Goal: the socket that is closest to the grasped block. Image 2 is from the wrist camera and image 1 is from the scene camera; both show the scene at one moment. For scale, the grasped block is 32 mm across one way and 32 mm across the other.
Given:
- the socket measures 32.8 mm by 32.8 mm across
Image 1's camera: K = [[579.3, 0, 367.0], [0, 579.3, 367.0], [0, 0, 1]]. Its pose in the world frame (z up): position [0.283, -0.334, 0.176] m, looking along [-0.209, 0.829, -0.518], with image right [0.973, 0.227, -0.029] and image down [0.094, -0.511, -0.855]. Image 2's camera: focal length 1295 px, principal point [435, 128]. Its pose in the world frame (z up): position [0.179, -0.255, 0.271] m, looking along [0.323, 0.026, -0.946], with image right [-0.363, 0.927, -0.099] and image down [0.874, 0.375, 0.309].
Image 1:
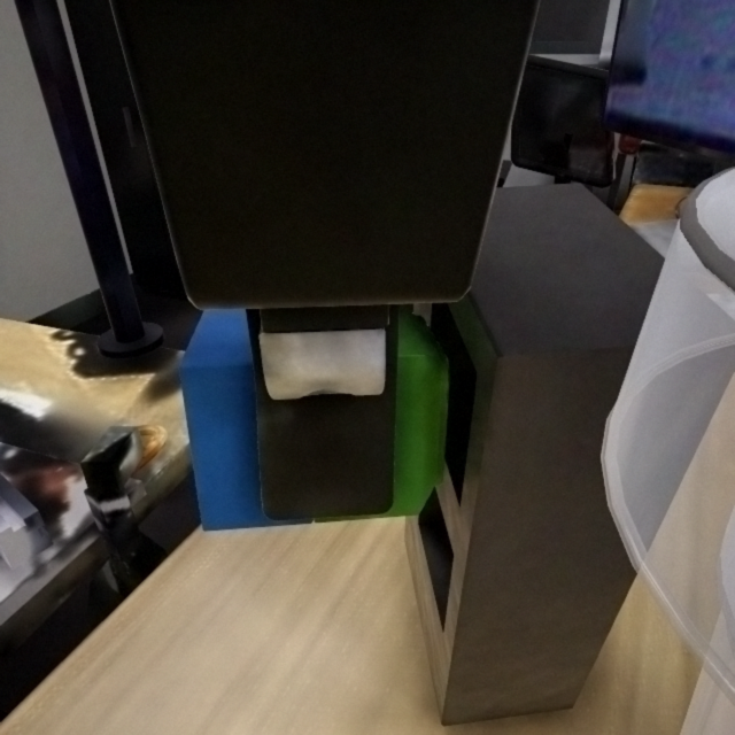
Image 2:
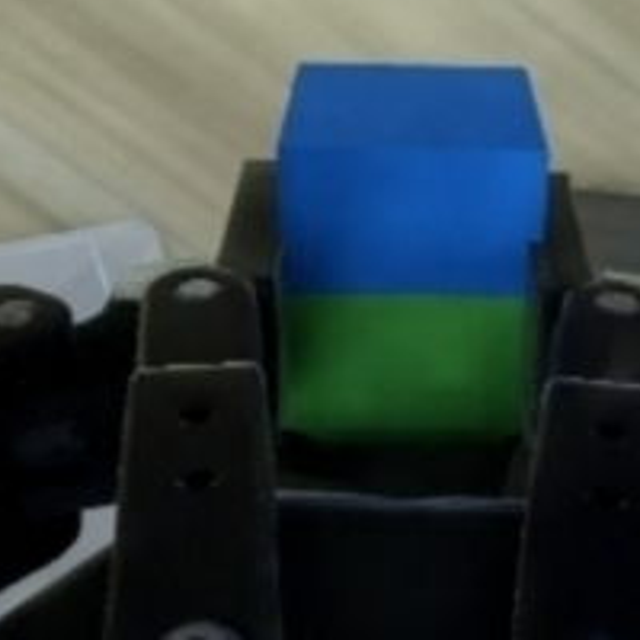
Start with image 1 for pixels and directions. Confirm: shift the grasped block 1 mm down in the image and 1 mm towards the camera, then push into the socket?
No. That move goes the wrong way. Swing the grasped block's rear end 2.1° down in the image, pivoting on its leading end. Turn it 13.7° clockwise, as seen from its rear end. Shift the grasped block 1 mm up in the image and 1 mm towards the camera. Then guide it straight in.
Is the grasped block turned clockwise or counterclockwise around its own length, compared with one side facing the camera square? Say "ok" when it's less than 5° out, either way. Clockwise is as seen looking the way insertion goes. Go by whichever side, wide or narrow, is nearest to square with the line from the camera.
clockwise
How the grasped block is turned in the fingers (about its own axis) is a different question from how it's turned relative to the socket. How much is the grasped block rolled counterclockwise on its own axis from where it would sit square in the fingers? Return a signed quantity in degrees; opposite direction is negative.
+0.8
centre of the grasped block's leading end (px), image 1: [431, 396]
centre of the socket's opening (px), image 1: [446, 387]
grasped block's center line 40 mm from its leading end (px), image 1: [223, 407]
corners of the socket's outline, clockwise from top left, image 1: [433, 272], [477, 374], [460, 508], [426, 396]
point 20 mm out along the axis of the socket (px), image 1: [344, 396]
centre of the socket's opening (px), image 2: [402, 421]
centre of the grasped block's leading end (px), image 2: [405, 395]
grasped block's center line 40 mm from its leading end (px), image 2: [412, 128]
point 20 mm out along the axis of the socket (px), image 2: [405, 290]
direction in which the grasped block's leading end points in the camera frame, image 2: [-0.03, 0.94, 0.35]
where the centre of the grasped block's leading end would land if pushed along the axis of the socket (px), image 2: [405, 413]
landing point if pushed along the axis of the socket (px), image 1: [446, 395]
